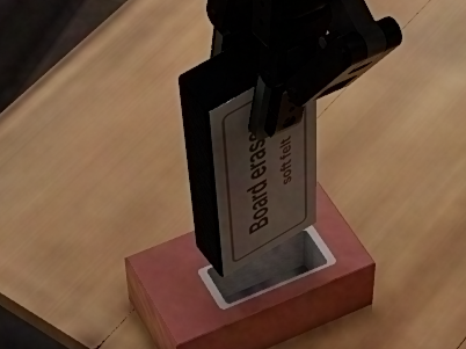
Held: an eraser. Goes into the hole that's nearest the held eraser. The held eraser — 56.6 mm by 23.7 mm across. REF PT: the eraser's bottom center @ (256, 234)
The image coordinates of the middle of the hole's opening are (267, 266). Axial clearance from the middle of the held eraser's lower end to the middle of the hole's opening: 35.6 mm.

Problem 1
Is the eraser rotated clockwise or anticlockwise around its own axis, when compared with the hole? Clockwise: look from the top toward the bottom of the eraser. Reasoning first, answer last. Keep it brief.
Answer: Across its bottom, its midline runs from (208, 263) to (303, 206)
Matched to the hole, that would run from (205, 257) to (307, 211)
So it's rolled about 7° anticlockwise
=> anticlockwise
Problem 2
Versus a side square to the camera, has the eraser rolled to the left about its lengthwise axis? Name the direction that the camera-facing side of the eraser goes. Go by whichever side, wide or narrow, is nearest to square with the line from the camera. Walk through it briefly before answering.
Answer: Across its bottom, its midline runs from (208, 263) to (303, 206)
Square to the camera, that would run from (199, 237) to (314, 231)
So it's rolled about 32° to the right
=> no
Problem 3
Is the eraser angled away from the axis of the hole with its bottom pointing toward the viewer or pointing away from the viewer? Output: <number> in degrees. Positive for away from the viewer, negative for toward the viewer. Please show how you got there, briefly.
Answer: If it were straight, the eraser would be seen about 39° from end-on
It's seen about 33° from end-on
Its top leans 39 - 33 = 6° toward the viewer, so its bottom points away from the viewer
=> 6
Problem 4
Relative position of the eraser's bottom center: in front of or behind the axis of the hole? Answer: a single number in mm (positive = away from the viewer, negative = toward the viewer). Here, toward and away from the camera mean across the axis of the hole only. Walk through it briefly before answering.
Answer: Bottom at (256, 234), hole at (267, 266)
Gap along the axis ≈ 35.6 mm
Pushed straight in, it lands at (257, 278)
Its miss has a component of 12.2 px toward the viewer
Scale that way ≈ 1.58 px/mm
Offset = 12.2 / 1.58 = 7.7 mm
=> -7.7
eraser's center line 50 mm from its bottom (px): (253, 176)
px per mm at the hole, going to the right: 2.0
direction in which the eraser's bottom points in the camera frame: [0.03, 0.56, 0.83]
